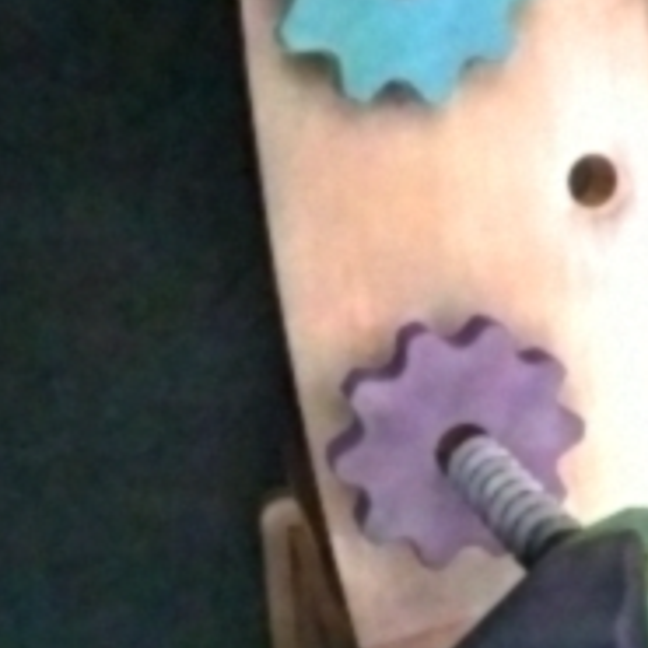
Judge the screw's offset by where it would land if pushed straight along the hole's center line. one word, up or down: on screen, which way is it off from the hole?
up
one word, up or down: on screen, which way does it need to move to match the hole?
down
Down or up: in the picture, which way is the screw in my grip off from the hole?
up
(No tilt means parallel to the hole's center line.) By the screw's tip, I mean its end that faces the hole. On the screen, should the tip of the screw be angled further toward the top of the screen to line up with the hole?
No
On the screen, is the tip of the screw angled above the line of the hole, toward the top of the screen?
Yes
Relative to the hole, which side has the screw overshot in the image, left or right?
Left
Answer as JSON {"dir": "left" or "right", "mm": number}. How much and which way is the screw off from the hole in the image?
{"dir": "left", "mm": 3.8}
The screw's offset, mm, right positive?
-3.8 mm
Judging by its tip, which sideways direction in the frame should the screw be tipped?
Right
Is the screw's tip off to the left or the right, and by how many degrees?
The left, 6°
